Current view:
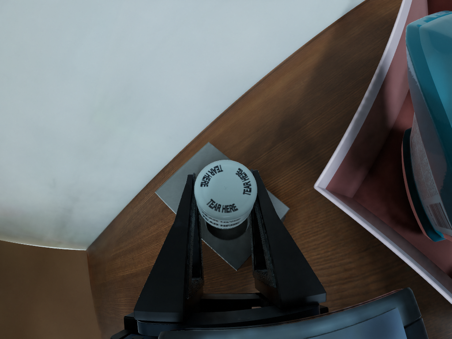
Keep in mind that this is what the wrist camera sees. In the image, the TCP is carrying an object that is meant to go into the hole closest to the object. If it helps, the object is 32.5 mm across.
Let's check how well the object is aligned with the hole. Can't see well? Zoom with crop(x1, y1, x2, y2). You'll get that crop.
crop(160, 150, 270, 260)
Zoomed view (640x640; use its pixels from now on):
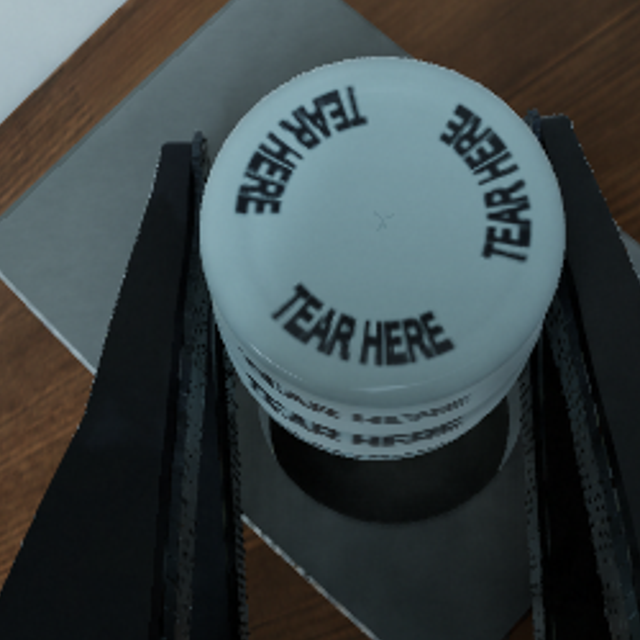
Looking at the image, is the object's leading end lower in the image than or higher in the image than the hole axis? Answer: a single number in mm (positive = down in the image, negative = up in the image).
-3
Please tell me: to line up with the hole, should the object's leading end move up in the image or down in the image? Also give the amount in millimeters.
3 mm down
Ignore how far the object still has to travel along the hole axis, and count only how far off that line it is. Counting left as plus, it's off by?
2 mm
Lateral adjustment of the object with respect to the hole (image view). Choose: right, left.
Right
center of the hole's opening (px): x=391, y=390
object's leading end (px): x=377, y=314
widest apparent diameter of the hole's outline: 268 px
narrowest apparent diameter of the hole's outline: 260 px
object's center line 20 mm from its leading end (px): x=380, y=261
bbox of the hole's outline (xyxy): [257, 262, 525, 523]
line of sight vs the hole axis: 11.6°
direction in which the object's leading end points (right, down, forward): [-0.02, 0.39, 0.92]
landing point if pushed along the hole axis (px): x=376, y=368
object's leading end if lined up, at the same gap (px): x=395, y=340
